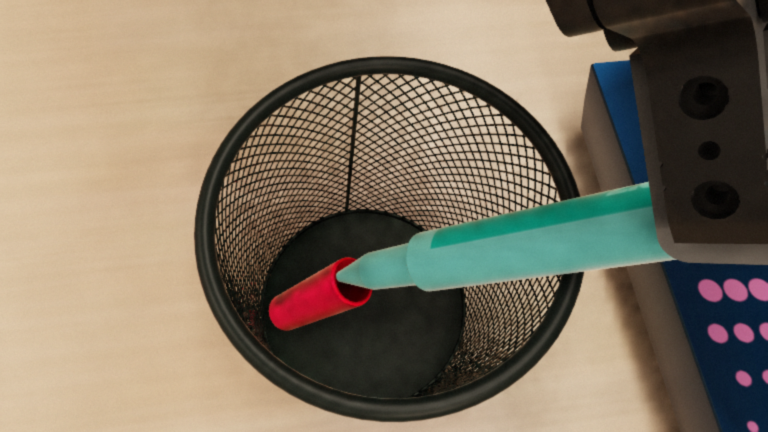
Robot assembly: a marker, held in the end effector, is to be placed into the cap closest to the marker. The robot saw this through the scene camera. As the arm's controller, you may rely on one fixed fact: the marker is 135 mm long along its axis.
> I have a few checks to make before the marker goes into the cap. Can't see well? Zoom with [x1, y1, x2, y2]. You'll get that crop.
[210, 180, 380, 350]
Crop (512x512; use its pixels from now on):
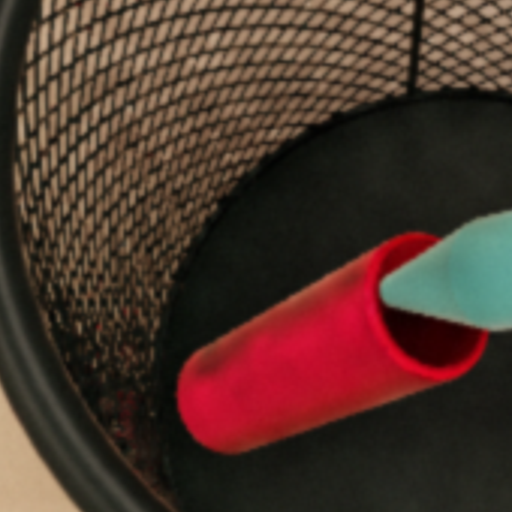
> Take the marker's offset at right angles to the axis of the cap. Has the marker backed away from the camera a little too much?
No
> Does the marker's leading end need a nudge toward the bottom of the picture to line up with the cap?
yes
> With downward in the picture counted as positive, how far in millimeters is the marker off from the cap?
-3.1 mm
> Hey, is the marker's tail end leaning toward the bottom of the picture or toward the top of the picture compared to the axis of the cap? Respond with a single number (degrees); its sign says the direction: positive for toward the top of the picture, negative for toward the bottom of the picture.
-10
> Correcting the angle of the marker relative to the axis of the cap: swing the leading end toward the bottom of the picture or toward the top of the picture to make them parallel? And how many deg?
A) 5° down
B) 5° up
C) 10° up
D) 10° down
D
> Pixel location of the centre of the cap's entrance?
[431, 304]
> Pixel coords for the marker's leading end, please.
[389, 291]
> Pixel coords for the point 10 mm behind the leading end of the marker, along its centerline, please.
[455, 279]
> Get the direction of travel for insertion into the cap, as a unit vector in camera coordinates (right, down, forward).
[-0.63, 0.35, 0.70]
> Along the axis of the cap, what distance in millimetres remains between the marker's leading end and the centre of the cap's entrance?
3.5 mm
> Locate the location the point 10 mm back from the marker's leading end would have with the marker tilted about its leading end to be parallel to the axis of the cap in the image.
[447, 263]
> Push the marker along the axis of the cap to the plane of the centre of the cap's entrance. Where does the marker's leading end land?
[369, 300]
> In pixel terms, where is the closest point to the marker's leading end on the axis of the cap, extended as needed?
[451, 295]
